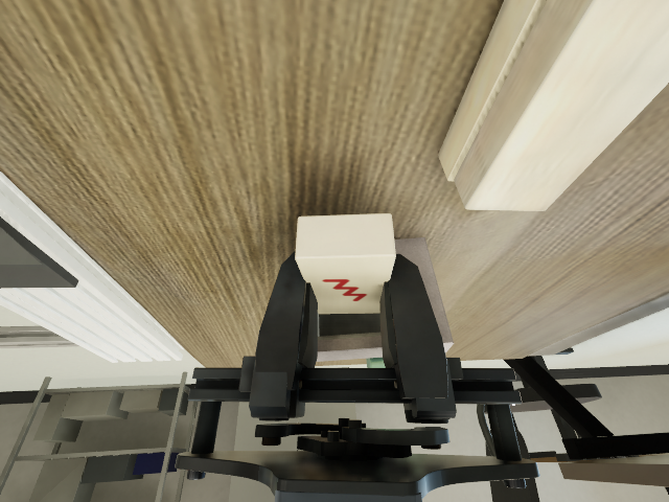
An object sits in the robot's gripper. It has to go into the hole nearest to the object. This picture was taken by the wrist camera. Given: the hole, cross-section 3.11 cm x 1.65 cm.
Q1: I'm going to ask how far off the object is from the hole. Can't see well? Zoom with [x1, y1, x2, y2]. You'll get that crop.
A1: [240, 160, 480, 400]
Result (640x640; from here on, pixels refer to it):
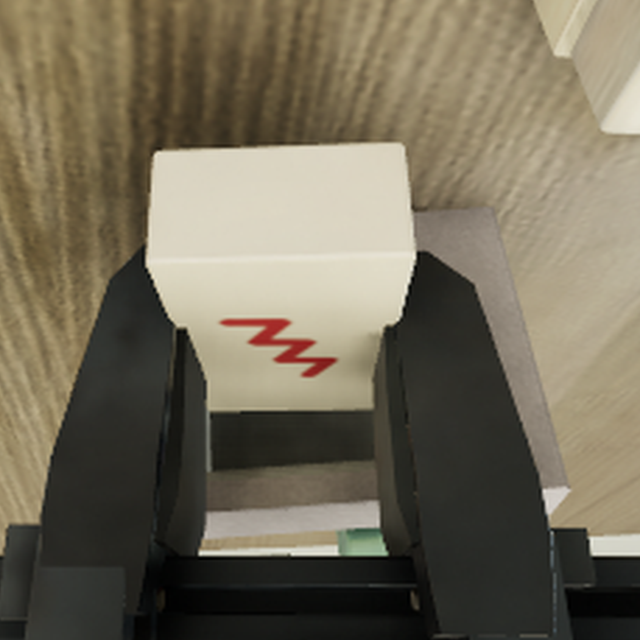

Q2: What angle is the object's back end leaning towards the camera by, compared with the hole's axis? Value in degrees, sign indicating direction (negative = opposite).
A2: 7

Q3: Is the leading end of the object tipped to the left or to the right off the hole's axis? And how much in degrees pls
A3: 0°

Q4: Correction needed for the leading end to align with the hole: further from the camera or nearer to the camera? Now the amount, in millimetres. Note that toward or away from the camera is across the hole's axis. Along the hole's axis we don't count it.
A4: nearer, 8 mm

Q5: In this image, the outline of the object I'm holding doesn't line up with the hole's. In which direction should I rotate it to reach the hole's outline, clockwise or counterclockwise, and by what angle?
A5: Counterclockwise, 3°.

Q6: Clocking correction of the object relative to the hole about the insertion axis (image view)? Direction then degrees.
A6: CCW 3 deg

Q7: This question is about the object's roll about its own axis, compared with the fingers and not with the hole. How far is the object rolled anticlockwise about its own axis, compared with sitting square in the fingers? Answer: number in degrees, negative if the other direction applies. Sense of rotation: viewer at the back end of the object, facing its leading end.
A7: 1

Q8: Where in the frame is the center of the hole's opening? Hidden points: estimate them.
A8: [292, 419]

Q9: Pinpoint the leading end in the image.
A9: [291, 369]

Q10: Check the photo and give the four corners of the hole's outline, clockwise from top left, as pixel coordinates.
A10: [203, 382], [375, 369], [388, 458], [204, 472]

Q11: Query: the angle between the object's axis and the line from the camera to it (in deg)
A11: 18°

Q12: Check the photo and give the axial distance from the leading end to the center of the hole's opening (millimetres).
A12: 4 mm

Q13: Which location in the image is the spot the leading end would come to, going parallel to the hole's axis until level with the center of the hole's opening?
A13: [291, 378]

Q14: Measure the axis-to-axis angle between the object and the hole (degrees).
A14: 7°
